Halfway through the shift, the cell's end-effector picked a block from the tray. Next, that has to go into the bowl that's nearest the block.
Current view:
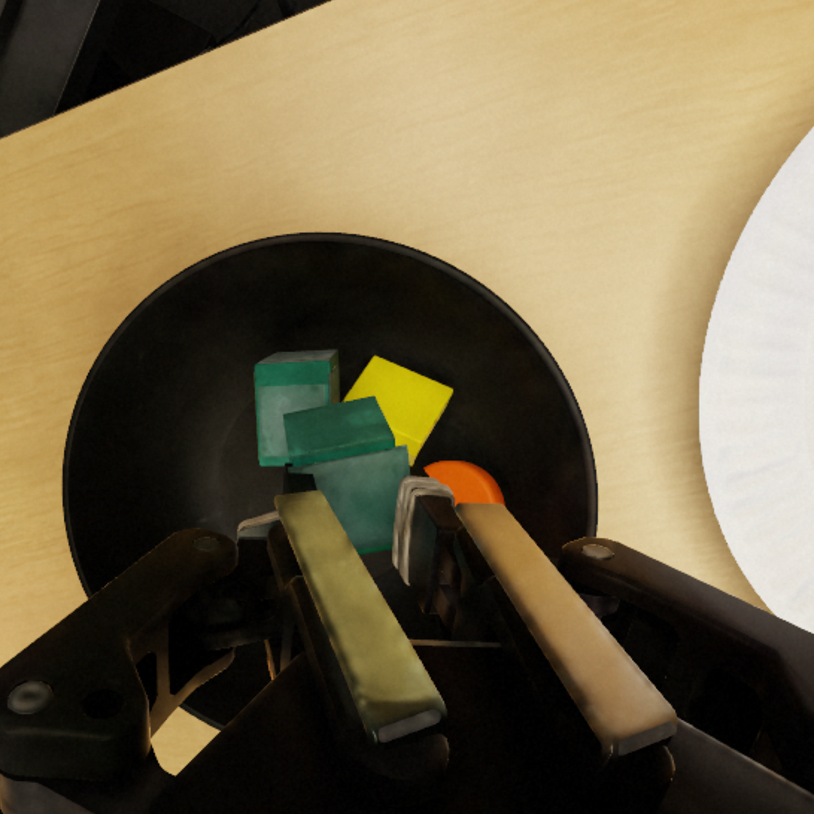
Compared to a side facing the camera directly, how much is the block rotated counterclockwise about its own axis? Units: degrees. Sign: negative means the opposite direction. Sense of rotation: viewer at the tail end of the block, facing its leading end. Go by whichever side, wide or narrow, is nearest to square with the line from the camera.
-6
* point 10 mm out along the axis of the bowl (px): (290, 517)
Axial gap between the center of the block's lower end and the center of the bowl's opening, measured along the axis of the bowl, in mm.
Hard to tell when looking along the axis: probably 7 to 29 mm. A side view would settle it.
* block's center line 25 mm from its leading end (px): (348, 499)
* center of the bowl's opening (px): (296, 511)
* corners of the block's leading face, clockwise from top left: (282, 412), (374, 394), (387, 498), (302, 513)
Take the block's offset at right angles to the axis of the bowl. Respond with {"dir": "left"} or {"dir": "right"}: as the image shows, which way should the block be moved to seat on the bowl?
{"dir": "left"}
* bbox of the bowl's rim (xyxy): [67, 241, 584, 750]
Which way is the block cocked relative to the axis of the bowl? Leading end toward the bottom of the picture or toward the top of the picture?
up
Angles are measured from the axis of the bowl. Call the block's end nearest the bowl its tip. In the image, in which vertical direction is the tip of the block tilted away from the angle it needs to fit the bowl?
Up
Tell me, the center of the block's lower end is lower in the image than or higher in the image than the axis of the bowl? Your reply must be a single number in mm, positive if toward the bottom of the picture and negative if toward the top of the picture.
-20
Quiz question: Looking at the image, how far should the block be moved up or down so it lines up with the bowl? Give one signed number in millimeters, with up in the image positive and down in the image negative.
-20 mm
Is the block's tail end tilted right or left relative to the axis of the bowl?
right
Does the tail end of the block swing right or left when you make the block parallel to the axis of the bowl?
left
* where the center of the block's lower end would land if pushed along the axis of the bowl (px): (340, 452)
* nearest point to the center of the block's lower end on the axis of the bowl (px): (290, 518)
